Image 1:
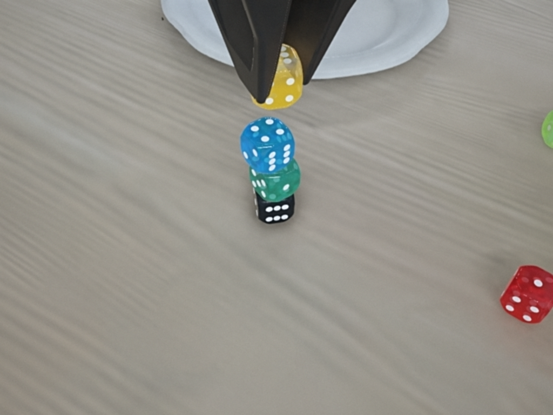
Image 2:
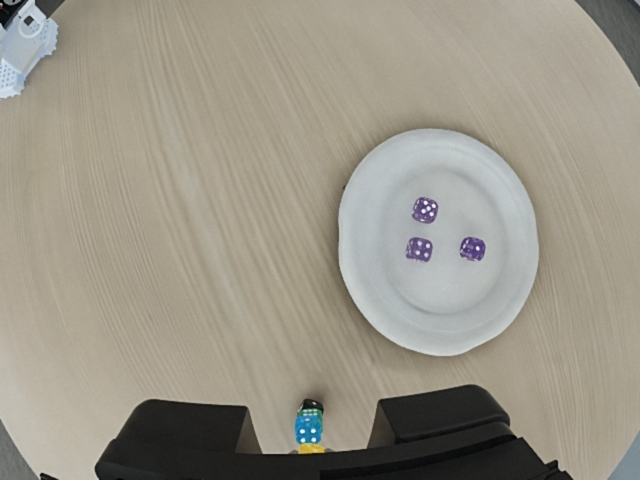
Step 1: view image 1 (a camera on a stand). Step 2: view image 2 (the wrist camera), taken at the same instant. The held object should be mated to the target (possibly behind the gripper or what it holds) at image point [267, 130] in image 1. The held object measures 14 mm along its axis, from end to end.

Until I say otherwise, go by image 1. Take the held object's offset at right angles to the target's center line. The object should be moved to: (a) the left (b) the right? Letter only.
a
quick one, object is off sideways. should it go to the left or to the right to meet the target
to the left
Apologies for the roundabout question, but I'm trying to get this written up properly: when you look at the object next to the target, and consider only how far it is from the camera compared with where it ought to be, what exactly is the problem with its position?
It's too close to the camera
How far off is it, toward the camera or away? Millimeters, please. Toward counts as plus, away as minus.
+1.9 mm
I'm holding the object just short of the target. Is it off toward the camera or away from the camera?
It's off toward the camera.
